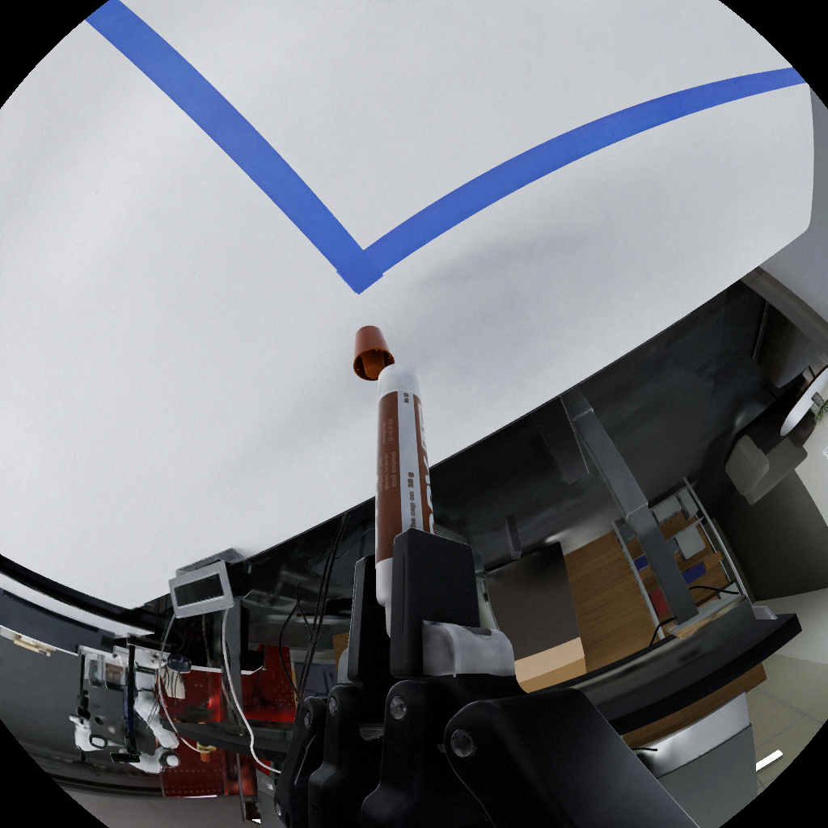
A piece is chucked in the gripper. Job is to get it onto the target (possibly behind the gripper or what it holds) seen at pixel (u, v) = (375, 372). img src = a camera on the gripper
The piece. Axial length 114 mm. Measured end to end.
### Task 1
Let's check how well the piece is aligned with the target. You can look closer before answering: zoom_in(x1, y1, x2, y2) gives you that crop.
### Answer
zoom_in(340, 340, 440, 440)
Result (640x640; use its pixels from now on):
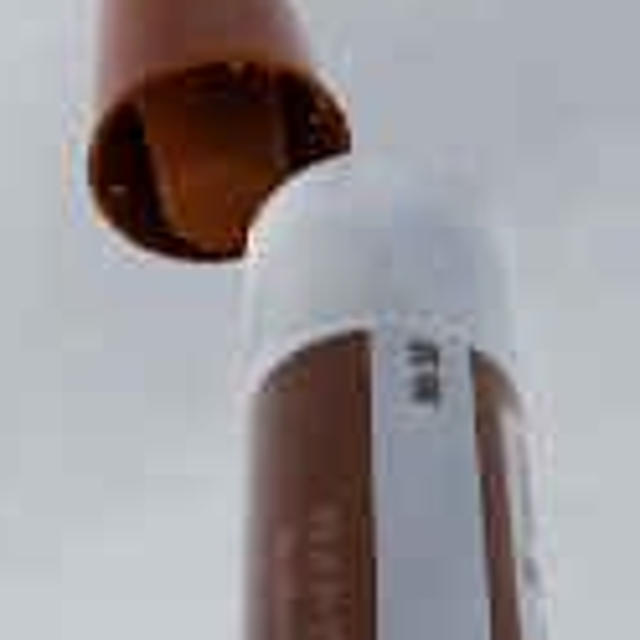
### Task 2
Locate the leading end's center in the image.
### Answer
(379, 254)
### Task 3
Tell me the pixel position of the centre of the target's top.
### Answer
(228, 208)
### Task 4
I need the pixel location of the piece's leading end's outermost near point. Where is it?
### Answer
(360, 149)
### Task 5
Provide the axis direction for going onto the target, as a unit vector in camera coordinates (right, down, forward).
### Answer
[-0.20, -0.71, 0.67]
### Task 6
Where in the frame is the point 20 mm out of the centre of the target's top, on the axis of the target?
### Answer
(266, 407)
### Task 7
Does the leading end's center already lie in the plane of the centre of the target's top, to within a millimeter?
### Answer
No
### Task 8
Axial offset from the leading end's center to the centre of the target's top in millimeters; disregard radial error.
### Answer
9 mm
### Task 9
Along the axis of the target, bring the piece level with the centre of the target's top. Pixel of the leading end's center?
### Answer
(357, 168)
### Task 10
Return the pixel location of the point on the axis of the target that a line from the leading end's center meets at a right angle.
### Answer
(244, 295)
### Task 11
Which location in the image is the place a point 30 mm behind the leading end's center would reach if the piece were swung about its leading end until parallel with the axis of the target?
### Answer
(467, 591)
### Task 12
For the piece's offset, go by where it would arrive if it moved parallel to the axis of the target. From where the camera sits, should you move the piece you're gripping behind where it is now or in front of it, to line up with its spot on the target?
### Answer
Behind
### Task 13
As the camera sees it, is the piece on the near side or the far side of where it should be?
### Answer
the near side
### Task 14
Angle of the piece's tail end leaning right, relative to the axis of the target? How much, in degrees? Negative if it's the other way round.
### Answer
-8.2
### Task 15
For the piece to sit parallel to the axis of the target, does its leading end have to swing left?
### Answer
Yes
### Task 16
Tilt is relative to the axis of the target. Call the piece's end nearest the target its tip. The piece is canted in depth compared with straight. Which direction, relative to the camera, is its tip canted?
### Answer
Away from the camera
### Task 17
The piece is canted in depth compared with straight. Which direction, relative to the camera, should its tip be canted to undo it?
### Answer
Toward the camera
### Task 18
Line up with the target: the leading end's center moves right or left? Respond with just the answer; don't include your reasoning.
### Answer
Left
